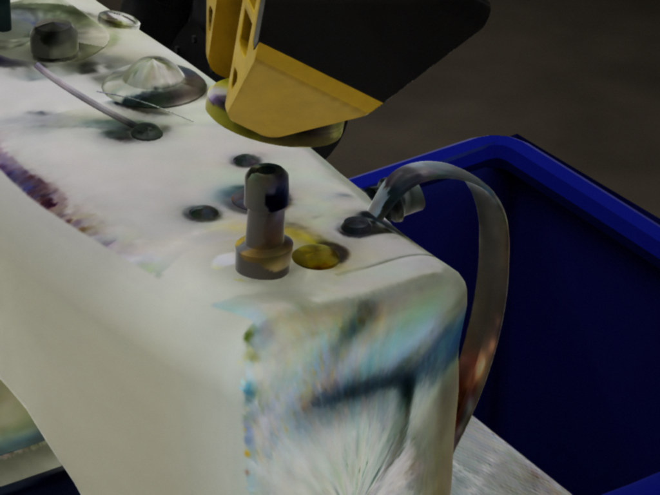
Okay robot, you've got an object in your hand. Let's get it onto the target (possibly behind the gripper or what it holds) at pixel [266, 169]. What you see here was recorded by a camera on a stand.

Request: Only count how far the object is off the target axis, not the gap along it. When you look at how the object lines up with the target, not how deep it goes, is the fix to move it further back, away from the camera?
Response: Yes
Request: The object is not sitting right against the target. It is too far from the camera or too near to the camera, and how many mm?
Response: Too near to the camera, by 1.3 mm.
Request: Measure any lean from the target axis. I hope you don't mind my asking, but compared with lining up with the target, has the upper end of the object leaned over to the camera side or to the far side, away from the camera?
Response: Far side
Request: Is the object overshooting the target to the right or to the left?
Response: right
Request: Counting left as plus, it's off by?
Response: -1.9 mm
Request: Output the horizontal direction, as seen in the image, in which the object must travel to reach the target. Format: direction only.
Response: left
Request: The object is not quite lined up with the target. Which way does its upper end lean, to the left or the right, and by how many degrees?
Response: To the right, 10°
